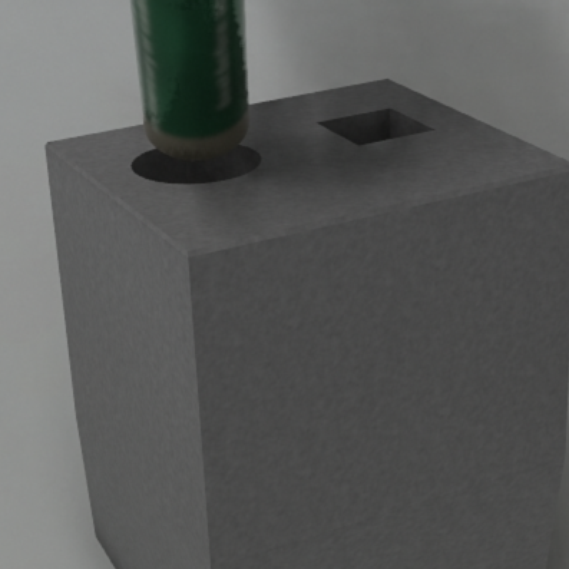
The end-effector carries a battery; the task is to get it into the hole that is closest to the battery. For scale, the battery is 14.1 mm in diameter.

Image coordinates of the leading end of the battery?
(196, 126)

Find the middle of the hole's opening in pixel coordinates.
(196, 161)

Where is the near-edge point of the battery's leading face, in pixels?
(199, 165)

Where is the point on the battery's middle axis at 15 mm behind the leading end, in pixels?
(190, 41)

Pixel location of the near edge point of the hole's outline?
(197, 183)

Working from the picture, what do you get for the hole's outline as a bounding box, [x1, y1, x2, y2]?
[131, 141, 261, 184]

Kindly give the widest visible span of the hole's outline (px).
130 px

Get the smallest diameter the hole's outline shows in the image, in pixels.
42 px

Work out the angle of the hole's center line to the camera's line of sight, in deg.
71°

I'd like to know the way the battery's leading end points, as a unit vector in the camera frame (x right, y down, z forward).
[-0.01, 0.56, 0.83]

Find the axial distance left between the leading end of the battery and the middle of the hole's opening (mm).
5.0 mm

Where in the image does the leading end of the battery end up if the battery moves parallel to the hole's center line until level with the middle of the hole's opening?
(199, 162)

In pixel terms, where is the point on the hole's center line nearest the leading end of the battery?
(193, 126)

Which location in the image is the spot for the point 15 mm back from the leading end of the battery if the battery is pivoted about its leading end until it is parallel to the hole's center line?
(189, 14)

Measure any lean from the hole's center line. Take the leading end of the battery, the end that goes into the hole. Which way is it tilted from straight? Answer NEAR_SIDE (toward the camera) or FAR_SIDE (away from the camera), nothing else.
FAR_SIDE

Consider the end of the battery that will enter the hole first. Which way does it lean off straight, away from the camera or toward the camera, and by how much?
Away from the camera, 28°

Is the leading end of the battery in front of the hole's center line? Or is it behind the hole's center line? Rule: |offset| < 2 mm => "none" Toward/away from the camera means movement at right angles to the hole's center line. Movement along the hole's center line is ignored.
none

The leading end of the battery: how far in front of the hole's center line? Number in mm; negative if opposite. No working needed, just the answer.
0.1

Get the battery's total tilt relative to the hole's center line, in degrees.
28°
